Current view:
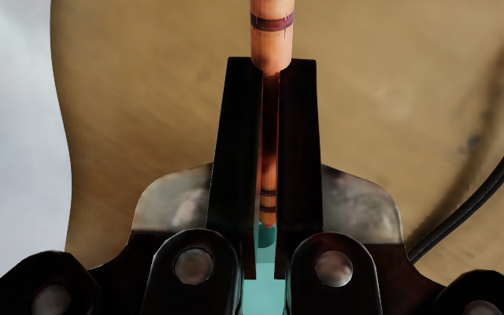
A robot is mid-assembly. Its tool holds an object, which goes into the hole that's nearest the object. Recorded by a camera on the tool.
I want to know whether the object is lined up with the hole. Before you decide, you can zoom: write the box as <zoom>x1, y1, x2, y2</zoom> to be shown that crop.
<zoom>190, 130, 330, 270</zoom>
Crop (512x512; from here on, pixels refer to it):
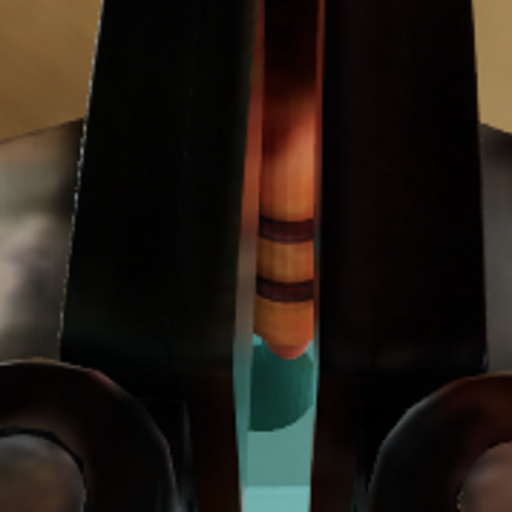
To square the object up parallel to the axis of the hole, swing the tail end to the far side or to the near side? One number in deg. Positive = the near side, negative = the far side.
-1
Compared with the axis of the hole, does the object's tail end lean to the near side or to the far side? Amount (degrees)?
1 degree to the near side
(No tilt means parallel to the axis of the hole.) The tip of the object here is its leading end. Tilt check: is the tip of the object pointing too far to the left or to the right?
right
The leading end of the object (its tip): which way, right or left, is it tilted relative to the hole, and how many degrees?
Right, 3°
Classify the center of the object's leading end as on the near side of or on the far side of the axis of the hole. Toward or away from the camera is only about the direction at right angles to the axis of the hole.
Far side
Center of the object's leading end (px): (287, 344)
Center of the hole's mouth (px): (258, 379)
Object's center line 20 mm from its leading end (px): (289, 166)
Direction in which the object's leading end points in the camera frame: [0.02, 0.69, 0.72]
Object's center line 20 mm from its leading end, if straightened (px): (308, 165)
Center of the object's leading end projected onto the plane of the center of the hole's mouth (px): (285, 359)
